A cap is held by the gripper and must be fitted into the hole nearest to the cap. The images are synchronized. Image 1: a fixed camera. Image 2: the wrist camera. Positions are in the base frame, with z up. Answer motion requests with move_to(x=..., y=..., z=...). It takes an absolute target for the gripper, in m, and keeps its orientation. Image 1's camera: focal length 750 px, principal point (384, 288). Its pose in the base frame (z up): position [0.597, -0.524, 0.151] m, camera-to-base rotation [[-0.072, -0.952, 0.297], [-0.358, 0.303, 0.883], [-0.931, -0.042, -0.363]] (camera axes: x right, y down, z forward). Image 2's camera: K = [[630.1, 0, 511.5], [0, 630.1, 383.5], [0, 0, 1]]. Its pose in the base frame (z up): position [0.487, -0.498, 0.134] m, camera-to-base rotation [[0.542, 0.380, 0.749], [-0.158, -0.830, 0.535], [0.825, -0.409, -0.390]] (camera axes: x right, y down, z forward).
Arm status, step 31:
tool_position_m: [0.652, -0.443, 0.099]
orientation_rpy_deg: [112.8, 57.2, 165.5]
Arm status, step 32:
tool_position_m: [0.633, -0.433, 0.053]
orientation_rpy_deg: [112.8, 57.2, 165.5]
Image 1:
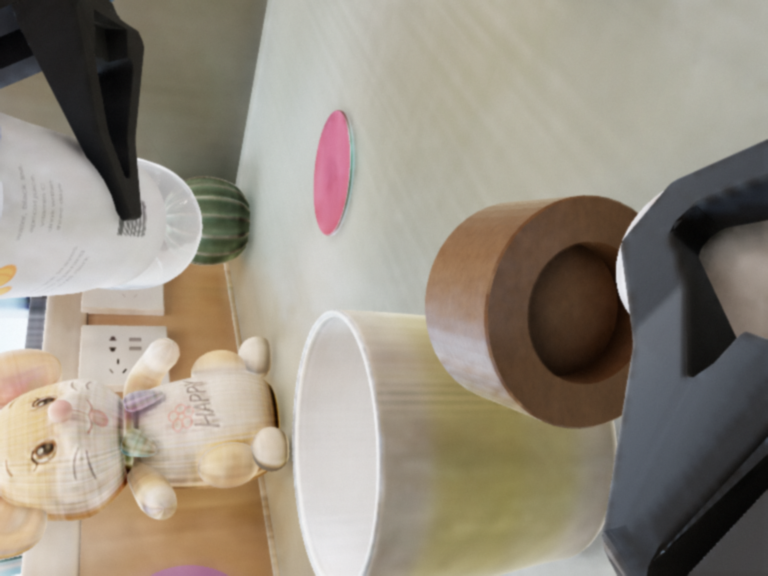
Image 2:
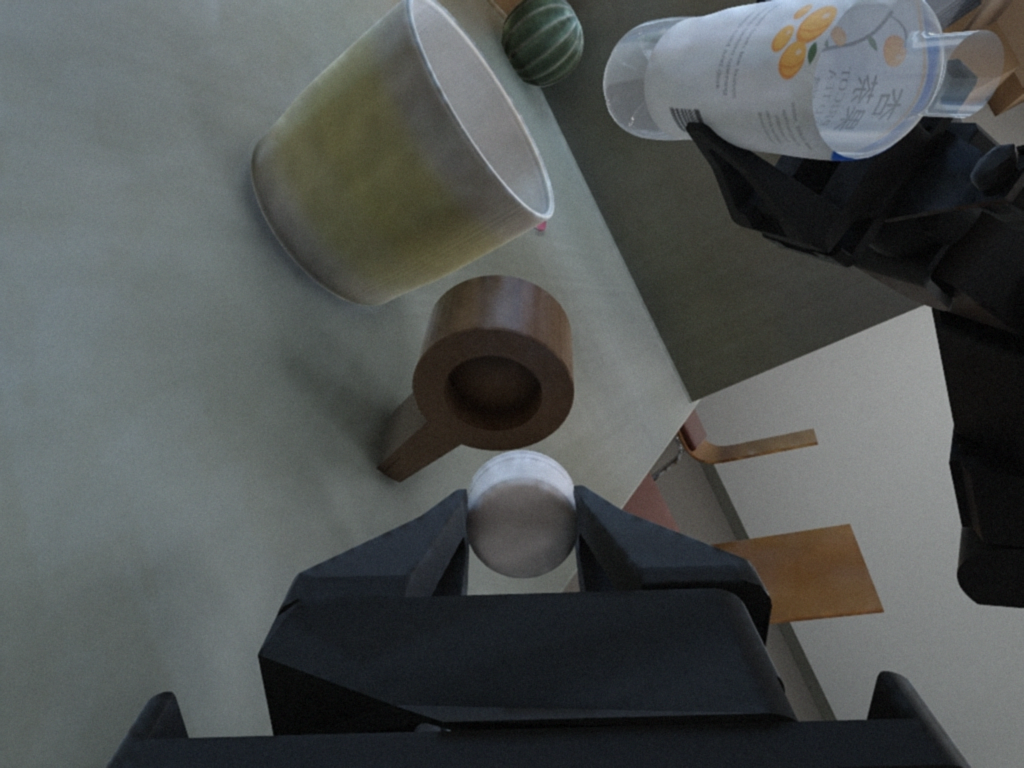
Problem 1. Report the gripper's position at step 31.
[0.652, -0.443, 0.099]

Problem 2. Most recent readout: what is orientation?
[112.8, 57.2, 165.5]

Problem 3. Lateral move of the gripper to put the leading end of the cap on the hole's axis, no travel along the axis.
move_to(x=0.621, y=-0.428, z=0.049)
